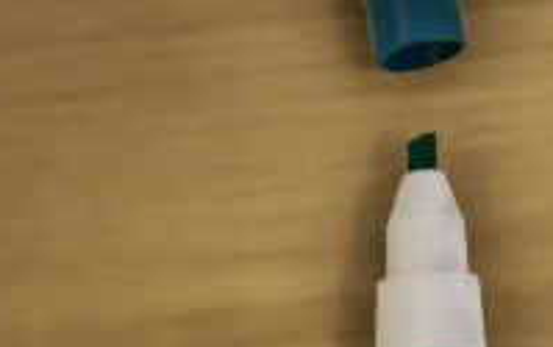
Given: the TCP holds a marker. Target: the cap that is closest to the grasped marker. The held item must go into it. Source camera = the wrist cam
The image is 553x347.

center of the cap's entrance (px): [421, 55]
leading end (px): [423, 130]
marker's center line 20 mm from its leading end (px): [428, 254]
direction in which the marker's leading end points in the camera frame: [-0.03, -1.00, 0.06]
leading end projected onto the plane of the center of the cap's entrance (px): [411, 58]
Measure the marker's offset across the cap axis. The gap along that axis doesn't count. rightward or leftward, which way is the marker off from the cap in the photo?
leftward
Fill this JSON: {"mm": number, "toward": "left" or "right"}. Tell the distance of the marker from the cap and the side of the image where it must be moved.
{"mm": 1.6, "toward": "right"}
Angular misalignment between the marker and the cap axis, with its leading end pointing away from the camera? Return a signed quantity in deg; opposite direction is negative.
5
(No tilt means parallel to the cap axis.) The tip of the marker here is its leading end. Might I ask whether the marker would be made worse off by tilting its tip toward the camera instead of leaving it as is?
No
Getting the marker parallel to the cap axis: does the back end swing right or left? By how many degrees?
7° right
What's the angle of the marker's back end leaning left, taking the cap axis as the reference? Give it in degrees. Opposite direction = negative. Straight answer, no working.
7
